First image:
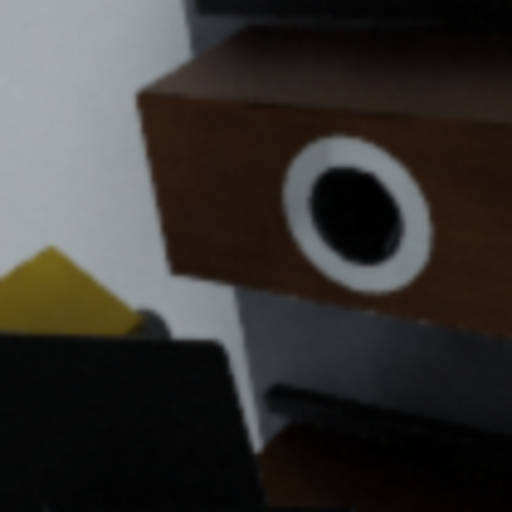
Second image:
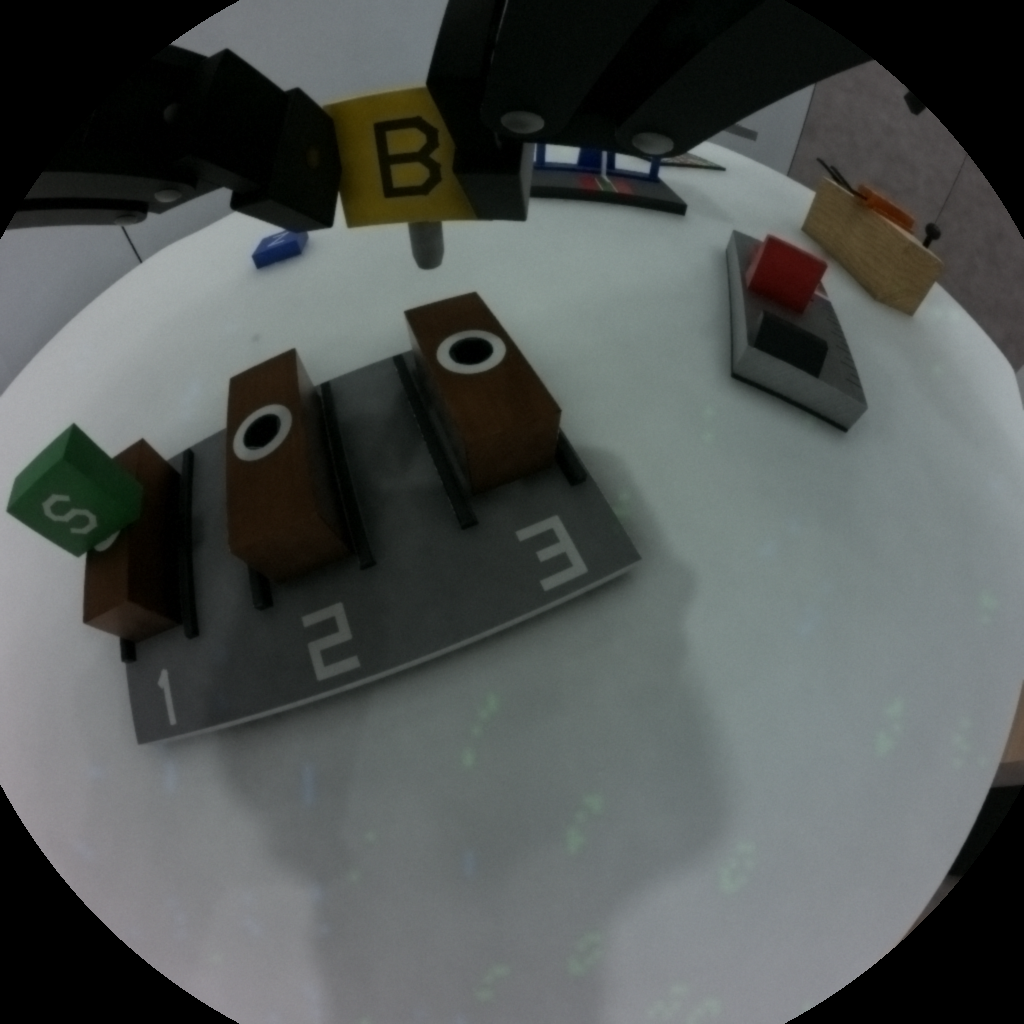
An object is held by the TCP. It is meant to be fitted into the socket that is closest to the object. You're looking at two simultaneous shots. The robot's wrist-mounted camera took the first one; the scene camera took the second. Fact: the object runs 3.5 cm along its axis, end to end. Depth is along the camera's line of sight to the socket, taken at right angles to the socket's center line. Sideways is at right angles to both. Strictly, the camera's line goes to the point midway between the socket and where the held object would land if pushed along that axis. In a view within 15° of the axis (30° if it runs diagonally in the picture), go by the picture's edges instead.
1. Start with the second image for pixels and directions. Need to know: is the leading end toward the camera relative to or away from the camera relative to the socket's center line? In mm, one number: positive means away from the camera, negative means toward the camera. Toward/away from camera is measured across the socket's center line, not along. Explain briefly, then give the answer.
The second image: leading end at (430, 265), socket at (471, 350)
The first image: leading end at (153, 331), socket at (355, 216)
Let g be the gap along the axis, d the offset away from the second image's camera, and s the offset to the right in the second image
s ≈ -6.0 mm
In the second image it looks 17.9 mm out along the axis: 0.77 g + 0.64 d + 0.03 s = 17.9
In the first image it looks -3.2 mm across the axis (down is positive): -0.81 d - 0.59 s = -3.2
Solving: g = 16.6 mm, d = 8.3 mm
Answer: 8.3

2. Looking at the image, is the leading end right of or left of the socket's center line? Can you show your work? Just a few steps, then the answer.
Leading end at (430, 265), socket at (471, 350)
Gap along the axis ≈ 16.5 mm
Pushed straight in, it lands at (439, 330)
Its miss has a component of 28.6 px left
Scale that way ≈ 4.79 px/mm
Offset = 28.6 / 4.79 = 6.0 mm
Answer: left

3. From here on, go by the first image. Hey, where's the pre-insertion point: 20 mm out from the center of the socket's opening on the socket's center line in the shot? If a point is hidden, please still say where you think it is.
(215, 331)

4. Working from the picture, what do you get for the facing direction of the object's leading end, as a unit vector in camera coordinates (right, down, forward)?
[0.63, -0.47, 0.62]

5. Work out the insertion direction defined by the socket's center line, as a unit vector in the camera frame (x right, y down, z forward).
[0.62, -0.49, 0.61]

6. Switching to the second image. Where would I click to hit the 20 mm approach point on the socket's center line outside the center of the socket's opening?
(463, 264)

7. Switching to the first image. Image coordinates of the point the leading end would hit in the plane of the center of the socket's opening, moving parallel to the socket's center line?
(266, 242)
